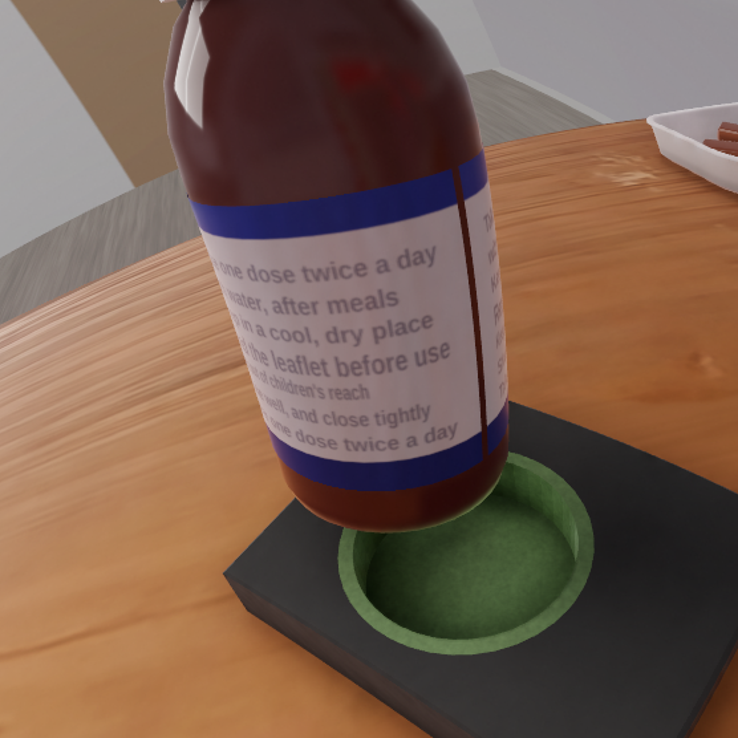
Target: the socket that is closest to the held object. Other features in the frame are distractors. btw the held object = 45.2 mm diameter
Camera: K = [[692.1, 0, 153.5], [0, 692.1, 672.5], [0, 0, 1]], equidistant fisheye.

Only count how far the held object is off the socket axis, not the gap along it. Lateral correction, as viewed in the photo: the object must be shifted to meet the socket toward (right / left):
Right

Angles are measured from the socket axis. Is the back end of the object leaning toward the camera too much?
No

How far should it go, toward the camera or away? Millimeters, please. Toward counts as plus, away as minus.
+7.5 mm

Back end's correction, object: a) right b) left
b

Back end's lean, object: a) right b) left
a
